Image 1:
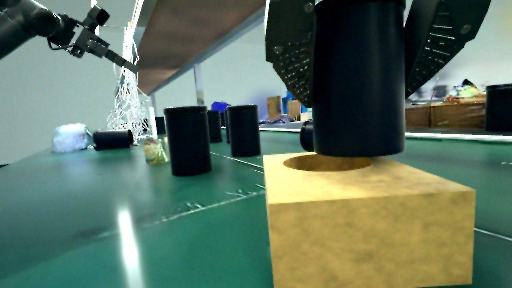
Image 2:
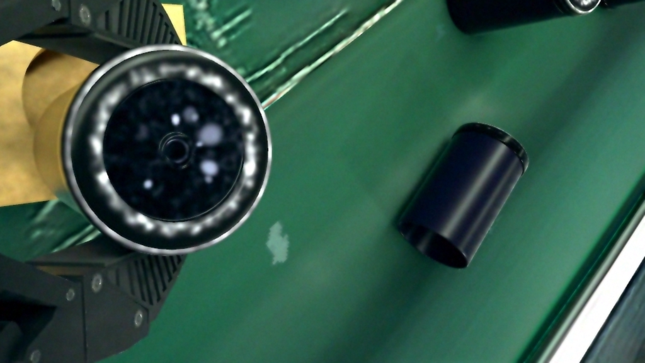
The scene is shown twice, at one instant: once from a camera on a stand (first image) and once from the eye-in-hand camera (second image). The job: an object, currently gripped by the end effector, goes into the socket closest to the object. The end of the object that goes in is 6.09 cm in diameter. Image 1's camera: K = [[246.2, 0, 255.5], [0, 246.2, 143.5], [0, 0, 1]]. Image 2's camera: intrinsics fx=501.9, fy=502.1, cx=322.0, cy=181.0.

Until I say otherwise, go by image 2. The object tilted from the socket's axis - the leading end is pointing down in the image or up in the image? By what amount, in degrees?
Down, 1°

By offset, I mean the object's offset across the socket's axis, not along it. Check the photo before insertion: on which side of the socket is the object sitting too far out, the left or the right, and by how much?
The right, 1.6 mm

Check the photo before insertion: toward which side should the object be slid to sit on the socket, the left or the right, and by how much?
The left, 1.6 mm

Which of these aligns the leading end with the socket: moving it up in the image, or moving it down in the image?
Up

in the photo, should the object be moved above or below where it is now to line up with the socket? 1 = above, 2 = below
1
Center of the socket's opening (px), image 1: (325,161)
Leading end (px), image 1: (356,149)
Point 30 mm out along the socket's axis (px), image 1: (324,120)
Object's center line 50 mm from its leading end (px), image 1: (354,80)
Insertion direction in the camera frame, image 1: [0.07, 0.99, 0.13]
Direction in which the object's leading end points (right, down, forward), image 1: [0.08, 0.99, 0.11]
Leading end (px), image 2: (109,149)
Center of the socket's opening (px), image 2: (100,100)
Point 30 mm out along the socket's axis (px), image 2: (114,95)
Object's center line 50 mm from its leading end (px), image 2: (137,150)
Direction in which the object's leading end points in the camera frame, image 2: [-0.57, -0.06, 0.82]
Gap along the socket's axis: 0.0069 m
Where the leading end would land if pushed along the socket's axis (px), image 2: (106,149)
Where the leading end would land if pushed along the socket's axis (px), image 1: (357,159)
